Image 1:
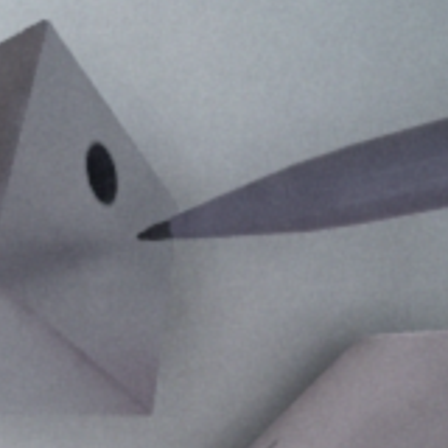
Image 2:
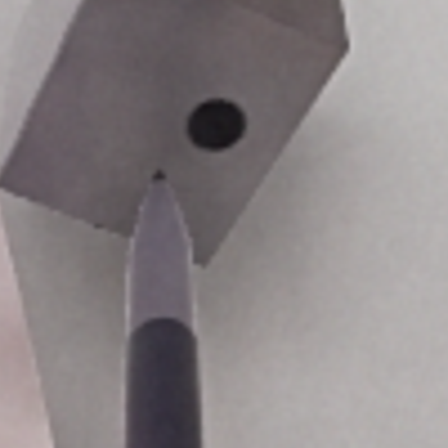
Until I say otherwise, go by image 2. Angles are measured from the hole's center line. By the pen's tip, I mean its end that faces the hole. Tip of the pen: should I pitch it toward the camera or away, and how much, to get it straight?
Toward, 5°
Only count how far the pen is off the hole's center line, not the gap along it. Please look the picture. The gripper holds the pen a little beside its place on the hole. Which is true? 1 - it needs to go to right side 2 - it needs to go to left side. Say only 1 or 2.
1
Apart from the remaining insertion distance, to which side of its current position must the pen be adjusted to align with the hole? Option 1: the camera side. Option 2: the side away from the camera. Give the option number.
1
